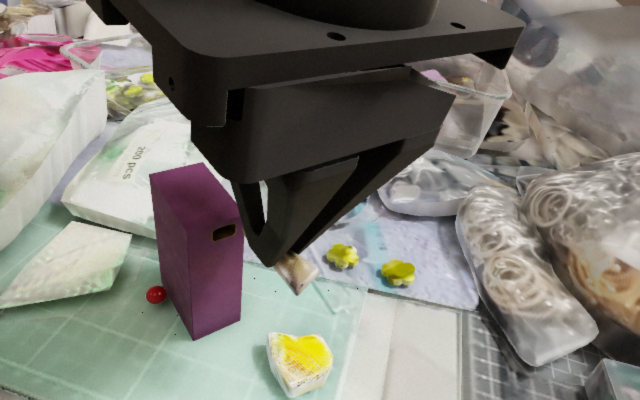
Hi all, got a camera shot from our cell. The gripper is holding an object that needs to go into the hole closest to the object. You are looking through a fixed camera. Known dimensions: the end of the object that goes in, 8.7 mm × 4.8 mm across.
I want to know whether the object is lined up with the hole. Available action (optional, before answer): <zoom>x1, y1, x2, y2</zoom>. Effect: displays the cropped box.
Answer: <zoom>200, 180, 320, 300</zoom>
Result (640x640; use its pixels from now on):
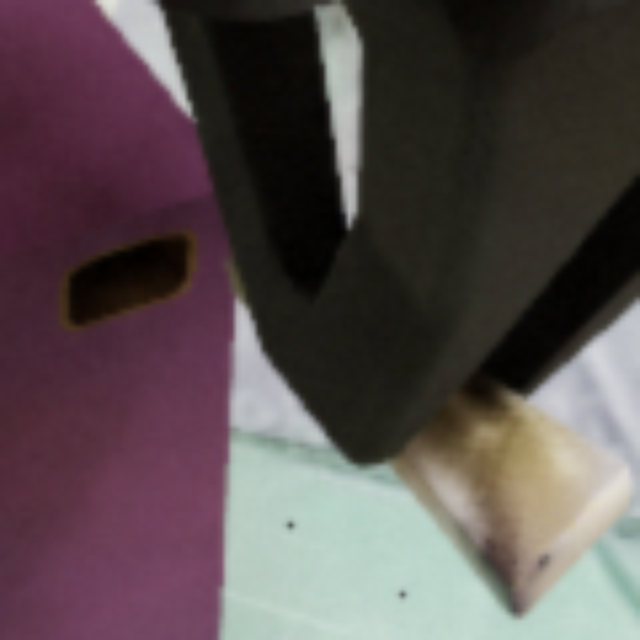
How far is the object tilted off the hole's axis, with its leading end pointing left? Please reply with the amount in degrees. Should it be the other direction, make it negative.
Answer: +6
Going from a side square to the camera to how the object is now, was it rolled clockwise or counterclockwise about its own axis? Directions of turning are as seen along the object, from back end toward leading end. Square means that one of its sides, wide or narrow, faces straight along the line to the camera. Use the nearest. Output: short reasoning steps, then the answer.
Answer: Across its leading end, its midline runs from (220, 273) to (281, 236)
Square to the camera, that would run from (225, 281) to (275, 227)
So it's rolled about 23° clockwise
Answer: Clockwise
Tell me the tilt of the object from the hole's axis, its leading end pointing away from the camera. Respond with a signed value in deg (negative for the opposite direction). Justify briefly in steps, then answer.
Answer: If it were straight, the object would be seen about 49° from end-on
It's seen about 46° from end-on
Its back end leans 49 - 46 = 3° closer to the camera, so its leading end points farther from the camera
Answer: +3
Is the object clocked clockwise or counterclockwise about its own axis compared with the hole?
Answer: Counterclockwise
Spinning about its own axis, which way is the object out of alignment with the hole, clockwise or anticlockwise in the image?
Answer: It's out anticlockwise.
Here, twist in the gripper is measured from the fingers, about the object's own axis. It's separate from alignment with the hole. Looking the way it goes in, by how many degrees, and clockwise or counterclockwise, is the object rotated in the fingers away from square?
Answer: It's rotated 14° counterclockwise away from square.
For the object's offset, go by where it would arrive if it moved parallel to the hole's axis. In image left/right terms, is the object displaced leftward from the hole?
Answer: No
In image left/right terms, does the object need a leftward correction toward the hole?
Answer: Yes
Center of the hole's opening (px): (129, 278)
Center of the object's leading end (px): (250, 254)
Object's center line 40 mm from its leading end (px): (556, 530)
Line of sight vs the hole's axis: 48 degrees
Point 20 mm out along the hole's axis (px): (245, 436)
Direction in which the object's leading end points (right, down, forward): [-0.64, -0.45, 0.63]
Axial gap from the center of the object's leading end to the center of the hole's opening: 4.9 mm
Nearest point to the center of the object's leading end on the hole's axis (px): (156, 315)
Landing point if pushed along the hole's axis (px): (222, 219)
